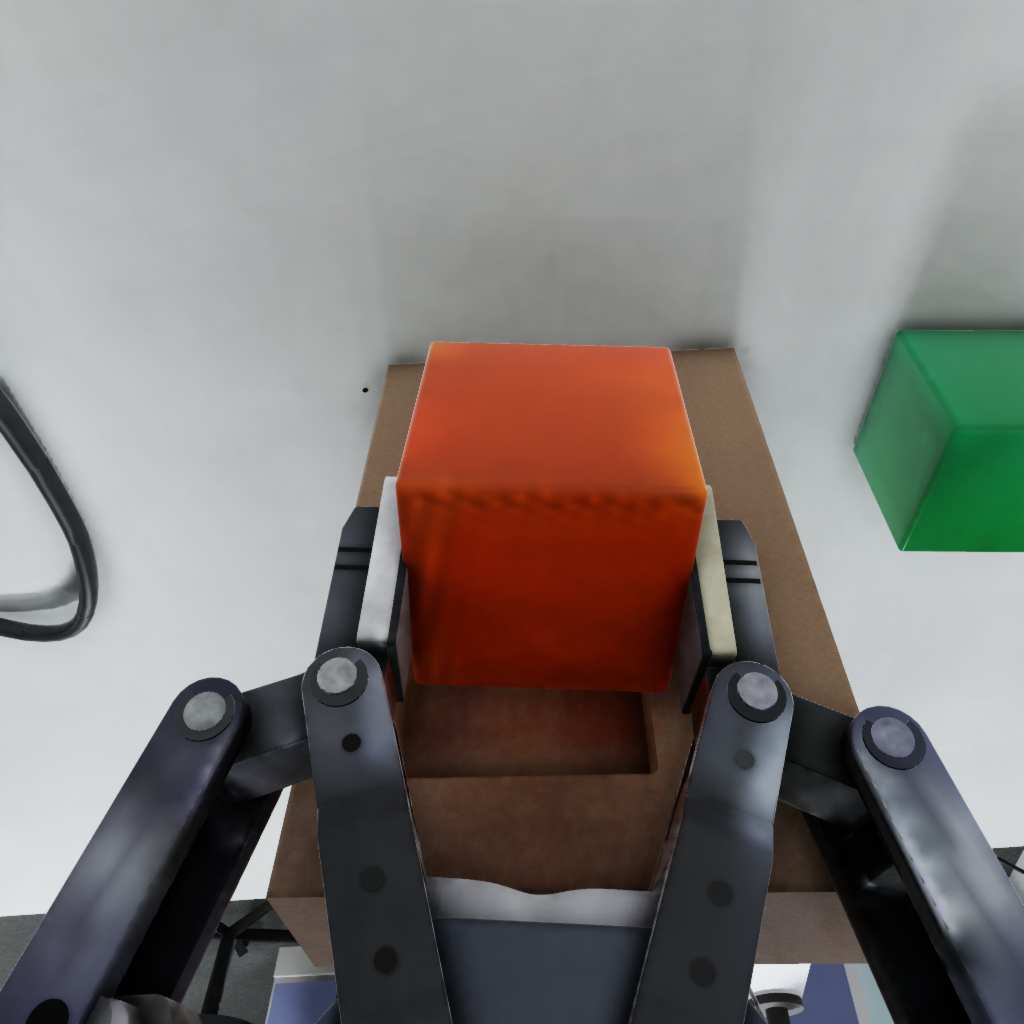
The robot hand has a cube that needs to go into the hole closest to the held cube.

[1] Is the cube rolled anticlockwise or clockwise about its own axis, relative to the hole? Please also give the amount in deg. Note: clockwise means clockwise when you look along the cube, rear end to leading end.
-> clockwise, 1°
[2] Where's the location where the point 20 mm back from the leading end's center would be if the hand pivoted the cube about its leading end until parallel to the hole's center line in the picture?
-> (537, 535)
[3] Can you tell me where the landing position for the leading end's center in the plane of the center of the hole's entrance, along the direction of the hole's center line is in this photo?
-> (542, 619)
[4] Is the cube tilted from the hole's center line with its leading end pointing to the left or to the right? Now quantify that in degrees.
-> left, 5°
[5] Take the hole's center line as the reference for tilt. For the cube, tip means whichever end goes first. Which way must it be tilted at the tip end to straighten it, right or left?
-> right
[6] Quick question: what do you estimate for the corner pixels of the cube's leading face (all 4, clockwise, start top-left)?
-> (440, 524), (643, 530), (668, 695), (414, 687)
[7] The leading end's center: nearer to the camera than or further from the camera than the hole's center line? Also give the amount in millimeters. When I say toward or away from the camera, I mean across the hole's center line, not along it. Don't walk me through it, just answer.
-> further, 10.6 mm
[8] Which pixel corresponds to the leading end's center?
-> (541, 600)
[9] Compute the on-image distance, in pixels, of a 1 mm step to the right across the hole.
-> 4.7
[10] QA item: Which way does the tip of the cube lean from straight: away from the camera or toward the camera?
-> The tip leans 5° toward the camera.
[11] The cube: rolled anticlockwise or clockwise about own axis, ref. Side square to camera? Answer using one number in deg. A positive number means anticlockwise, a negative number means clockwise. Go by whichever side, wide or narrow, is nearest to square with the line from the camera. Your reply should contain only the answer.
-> 2
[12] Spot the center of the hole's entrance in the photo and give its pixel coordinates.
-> (520, 660)
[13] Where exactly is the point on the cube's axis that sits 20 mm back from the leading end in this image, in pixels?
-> (544, 529)
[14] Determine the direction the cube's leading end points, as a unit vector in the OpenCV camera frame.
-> [-0.01, 0.78, 0.62]
